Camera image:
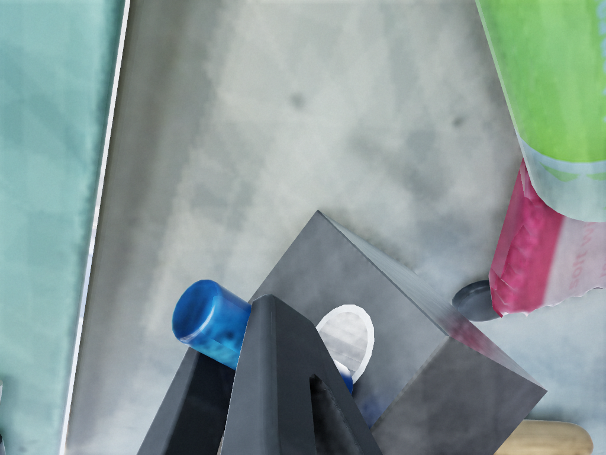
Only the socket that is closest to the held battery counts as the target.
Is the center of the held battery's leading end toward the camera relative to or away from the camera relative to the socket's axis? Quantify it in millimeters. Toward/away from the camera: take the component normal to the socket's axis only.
Toward, 4.9 mm
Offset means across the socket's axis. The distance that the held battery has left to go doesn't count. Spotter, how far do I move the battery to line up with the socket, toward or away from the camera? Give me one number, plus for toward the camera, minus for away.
-4.9 mm
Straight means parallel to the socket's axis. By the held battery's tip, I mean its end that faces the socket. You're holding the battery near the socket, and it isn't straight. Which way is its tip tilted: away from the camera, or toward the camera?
away
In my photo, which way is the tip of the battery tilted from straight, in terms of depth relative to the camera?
Away from the camera
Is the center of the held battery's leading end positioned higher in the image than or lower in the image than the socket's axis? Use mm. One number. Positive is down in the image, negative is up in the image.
8.4
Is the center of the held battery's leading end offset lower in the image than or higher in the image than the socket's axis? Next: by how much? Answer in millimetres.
Lower, 8.4 mm
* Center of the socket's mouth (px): (338, 348)
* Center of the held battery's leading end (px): (334, 390)
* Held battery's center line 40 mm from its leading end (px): (202, 317)
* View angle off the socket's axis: 44°
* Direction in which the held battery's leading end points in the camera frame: [0.55, 0.48, 0.68]
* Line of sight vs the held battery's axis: 36°
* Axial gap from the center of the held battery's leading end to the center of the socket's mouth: 2.0 mm
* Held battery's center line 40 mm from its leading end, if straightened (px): (174, 332)
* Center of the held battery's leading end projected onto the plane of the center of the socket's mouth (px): (340, 393)
